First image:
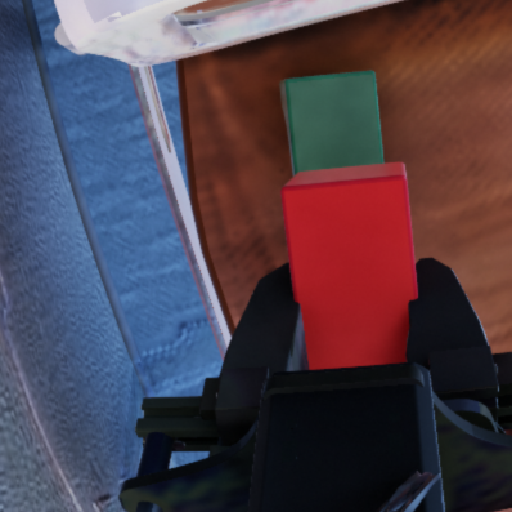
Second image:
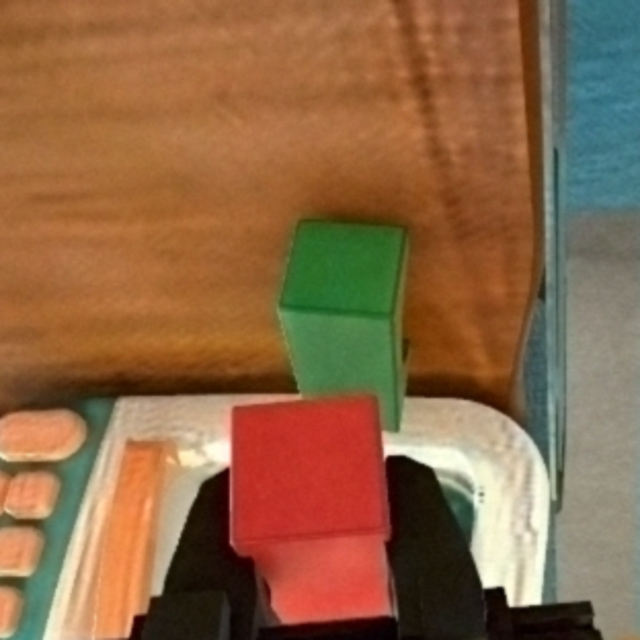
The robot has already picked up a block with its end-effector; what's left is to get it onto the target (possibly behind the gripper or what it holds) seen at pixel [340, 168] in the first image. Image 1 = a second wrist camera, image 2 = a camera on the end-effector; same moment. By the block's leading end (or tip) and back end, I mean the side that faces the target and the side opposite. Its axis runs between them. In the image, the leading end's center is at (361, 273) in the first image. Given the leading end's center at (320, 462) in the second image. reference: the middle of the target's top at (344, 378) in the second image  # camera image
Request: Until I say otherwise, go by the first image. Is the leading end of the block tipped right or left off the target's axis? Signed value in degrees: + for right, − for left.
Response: +12
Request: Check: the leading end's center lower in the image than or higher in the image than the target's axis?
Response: lower
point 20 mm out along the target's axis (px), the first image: (349, 174)
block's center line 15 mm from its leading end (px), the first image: (359, 288)
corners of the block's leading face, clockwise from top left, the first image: (295, 171), (404, 160), (424, 368), (321, 377)
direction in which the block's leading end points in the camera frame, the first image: [0.00, -0.11, 0.99]
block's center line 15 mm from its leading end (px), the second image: (323, 522)
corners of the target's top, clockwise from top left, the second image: (274, 307), (395, 317), (400, 435), (306, 425)
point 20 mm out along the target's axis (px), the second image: (333, 441)
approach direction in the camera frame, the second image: [0.14, -0.91, 0.39]
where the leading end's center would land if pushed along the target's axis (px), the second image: (346, 325)
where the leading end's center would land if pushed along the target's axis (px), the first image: (340, 245)
